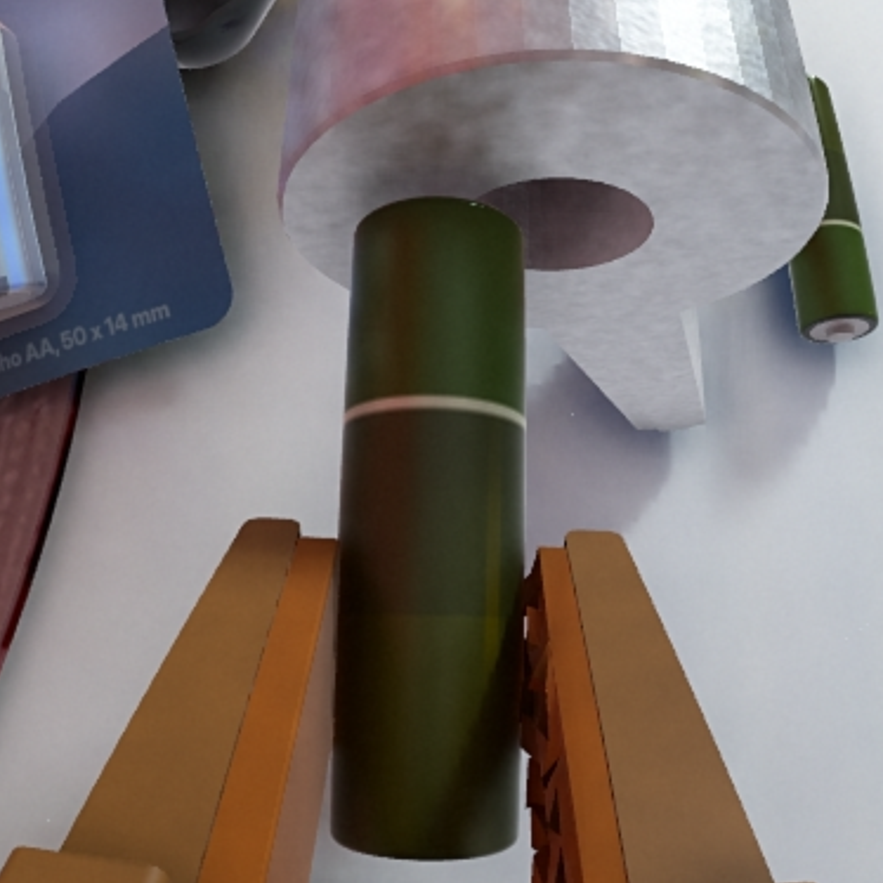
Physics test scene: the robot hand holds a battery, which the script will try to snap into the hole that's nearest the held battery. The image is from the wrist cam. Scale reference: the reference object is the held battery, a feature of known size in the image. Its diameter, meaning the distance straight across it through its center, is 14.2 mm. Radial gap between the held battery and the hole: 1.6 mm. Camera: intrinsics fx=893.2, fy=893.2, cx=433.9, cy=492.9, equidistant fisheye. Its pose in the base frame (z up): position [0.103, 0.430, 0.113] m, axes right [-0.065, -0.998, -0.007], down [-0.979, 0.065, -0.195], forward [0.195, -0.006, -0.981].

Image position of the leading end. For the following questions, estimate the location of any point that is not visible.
(439, 218)
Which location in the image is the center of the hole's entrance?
(555, 228)
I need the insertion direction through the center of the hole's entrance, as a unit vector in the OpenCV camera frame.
[0.01, -0.98, 0.20]
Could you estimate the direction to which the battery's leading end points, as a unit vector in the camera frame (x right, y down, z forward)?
[0.02, -0.98, 0.18]
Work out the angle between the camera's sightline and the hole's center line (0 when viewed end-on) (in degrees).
61.8
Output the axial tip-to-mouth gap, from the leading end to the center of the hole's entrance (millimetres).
1
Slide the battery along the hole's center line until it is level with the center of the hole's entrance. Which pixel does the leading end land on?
(439, 210)
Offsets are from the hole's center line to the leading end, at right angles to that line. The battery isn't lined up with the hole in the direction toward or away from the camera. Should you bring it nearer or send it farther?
Farther
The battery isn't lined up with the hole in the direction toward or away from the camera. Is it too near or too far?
Too near
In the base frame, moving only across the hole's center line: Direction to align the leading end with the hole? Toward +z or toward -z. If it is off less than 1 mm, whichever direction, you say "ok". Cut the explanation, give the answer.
-z
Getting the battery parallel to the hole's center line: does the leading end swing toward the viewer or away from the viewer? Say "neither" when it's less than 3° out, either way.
neither
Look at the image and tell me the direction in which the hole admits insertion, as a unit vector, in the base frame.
[1.00, -0.07, 0.00]
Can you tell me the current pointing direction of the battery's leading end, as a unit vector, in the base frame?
[1.00, -0.09, 0.01]
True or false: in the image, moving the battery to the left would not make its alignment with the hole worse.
False
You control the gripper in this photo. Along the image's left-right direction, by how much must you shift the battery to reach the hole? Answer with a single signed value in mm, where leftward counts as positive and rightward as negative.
-10 mm
